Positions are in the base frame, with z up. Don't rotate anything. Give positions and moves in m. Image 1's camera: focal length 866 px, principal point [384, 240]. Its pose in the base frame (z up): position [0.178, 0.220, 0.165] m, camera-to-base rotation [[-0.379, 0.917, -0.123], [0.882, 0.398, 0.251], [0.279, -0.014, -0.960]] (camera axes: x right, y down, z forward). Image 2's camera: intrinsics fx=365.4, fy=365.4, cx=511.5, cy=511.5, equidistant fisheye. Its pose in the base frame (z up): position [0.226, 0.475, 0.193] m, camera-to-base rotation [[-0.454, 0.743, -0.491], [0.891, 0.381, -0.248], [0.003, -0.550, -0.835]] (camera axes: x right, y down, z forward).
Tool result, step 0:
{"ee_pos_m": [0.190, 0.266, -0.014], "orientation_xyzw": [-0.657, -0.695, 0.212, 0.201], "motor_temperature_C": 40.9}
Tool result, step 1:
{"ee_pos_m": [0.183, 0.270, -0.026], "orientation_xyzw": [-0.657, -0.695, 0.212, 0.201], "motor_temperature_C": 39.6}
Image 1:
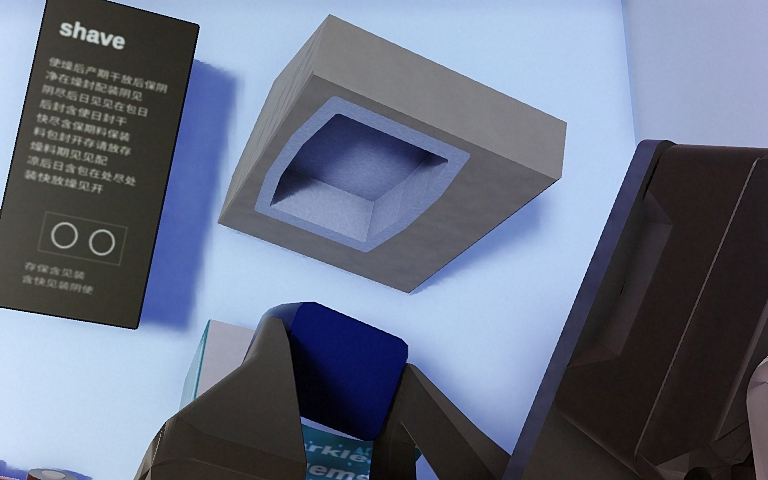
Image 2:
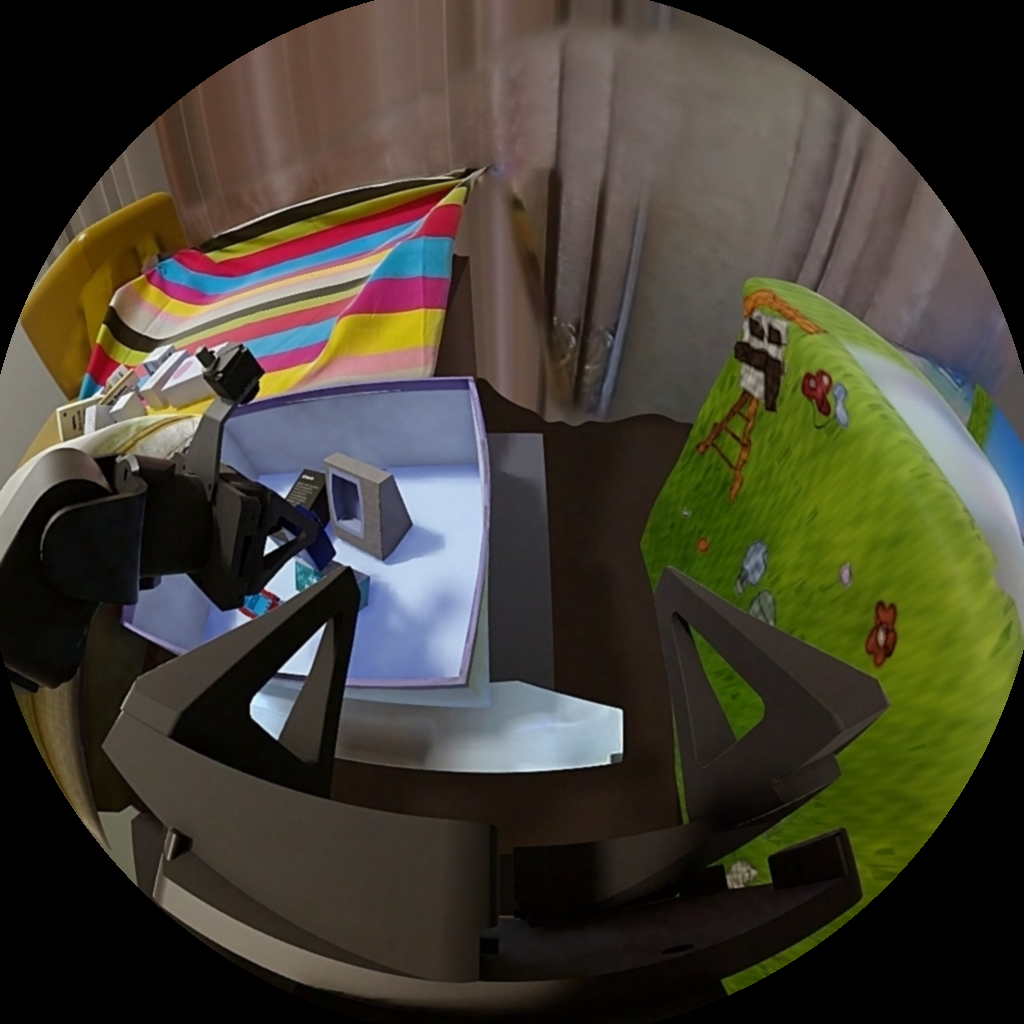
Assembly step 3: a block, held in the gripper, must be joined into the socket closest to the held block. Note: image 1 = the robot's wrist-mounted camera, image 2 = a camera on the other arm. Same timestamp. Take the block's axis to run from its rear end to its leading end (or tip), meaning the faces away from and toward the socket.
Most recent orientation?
[-0.657, -0.695, 0.212, 0.201]
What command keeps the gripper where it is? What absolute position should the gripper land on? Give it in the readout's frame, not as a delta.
[0.183, 0.270, -0.026]
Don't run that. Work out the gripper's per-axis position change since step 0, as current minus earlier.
[-0.007, 0.004, -0.012]
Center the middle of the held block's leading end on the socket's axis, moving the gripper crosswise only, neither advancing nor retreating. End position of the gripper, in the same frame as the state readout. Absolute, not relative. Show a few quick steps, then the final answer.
Now at [0.183, 0.270, -0.026]
Move by [0.000, -0.003, 0.001]
x: 0.183 + 0.000 = 0.183
y: 0.270 - 0.003 = 0.267
z: -0.026 + 0.001 = -0.025
=> [0.183, 0.267, -0.025]
